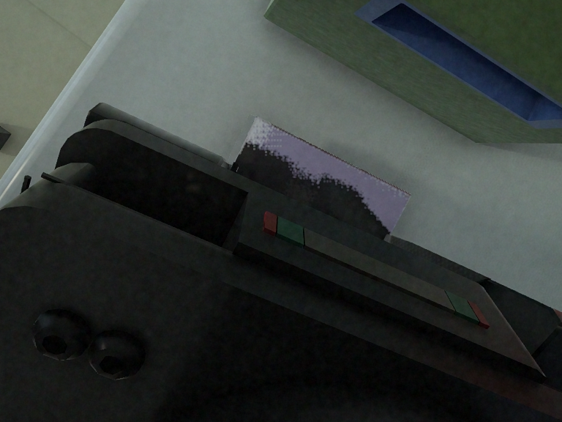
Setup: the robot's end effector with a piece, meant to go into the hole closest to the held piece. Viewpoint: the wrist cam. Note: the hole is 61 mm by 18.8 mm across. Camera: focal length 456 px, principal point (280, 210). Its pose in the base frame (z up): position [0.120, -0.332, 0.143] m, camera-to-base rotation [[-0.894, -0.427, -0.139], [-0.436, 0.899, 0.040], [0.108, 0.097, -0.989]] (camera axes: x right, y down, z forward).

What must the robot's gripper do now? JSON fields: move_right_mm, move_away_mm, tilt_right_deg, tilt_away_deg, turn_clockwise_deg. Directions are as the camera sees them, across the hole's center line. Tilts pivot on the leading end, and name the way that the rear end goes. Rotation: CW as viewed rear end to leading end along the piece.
{"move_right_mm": 27.3, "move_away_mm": -18.7, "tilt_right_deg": 1, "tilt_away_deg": -5, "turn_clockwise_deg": -1}
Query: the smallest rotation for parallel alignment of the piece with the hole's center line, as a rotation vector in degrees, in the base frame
[6, 0, 0]
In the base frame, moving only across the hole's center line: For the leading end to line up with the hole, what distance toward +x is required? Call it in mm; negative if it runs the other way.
-21.2
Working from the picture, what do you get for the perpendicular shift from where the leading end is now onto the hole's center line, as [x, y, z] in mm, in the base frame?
[-21.2, 0.0, 25.3]
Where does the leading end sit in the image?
(331, 154)
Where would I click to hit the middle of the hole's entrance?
(473, 69)
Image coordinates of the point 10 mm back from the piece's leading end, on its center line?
(317, 181)
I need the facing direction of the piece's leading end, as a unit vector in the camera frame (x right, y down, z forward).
[0.44, -0.89, -0.14]
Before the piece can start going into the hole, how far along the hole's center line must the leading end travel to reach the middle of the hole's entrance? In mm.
36.2 mm
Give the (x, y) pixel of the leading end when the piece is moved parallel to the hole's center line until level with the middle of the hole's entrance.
(379, 55)
